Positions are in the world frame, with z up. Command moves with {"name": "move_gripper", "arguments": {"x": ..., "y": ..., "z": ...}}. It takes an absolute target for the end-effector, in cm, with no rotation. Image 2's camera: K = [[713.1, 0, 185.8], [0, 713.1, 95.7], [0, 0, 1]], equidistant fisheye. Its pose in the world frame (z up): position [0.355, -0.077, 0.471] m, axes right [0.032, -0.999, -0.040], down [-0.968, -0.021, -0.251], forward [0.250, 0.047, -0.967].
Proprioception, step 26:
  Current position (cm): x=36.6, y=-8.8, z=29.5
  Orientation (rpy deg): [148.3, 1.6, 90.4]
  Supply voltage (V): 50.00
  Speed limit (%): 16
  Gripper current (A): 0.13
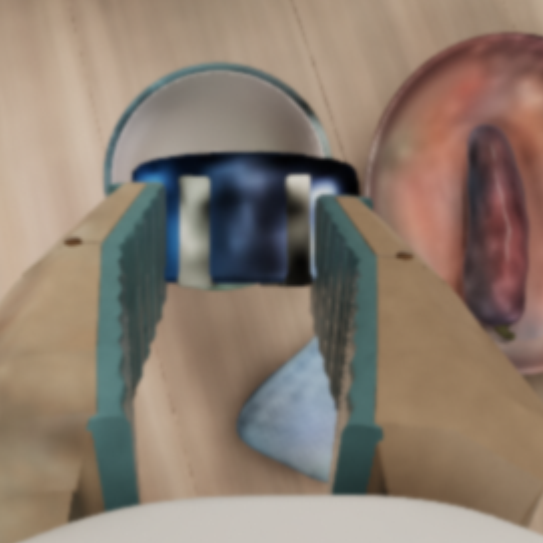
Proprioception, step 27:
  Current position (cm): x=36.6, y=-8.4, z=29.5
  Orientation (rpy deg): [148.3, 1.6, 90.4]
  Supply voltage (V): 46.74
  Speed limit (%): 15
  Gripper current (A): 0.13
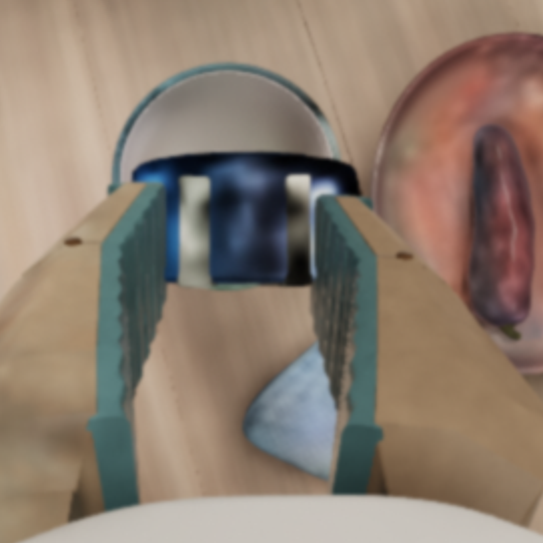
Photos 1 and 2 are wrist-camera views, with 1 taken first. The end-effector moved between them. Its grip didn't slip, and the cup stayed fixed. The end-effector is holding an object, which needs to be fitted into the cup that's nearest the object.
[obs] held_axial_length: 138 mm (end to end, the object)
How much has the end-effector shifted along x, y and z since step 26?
x=0.0, y=0.4, z=0.0
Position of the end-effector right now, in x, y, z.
x=36.6, y=-8.4, z=29.5
